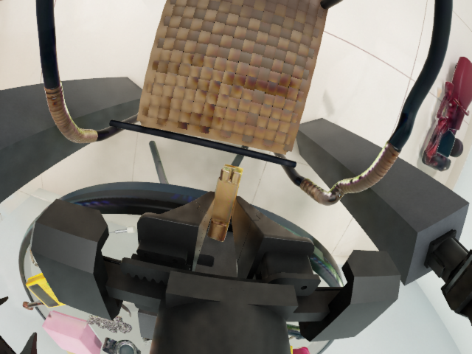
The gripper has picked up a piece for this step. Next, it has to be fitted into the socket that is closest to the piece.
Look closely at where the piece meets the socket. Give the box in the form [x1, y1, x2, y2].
[160, 170, 280, 290]
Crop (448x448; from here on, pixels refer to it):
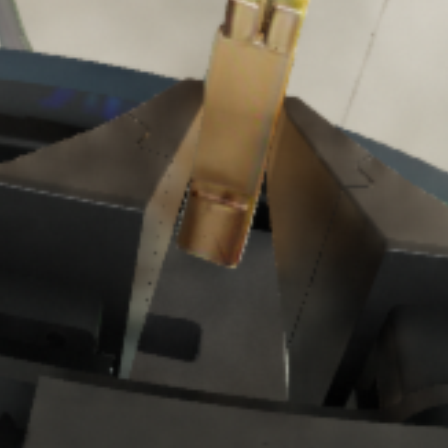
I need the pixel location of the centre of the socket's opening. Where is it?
[164, 336]
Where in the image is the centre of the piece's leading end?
[210, 248]
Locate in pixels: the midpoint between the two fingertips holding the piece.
[245, 103]
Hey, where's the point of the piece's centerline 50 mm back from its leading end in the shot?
[254, 57]
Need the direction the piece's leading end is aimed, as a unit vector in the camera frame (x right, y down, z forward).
[-0.22, 0.86, 0.46]
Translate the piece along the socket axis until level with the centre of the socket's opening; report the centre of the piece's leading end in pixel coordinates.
[187, 346]
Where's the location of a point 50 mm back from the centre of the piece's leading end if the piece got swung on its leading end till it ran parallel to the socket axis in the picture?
[257, 47]
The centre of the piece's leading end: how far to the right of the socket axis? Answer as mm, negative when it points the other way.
5.8
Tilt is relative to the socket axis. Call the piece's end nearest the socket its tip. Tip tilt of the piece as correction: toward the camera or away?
As correction, the tip should be tilted 5° toward the camera.
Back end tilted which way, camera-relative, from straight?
Toward the camera.
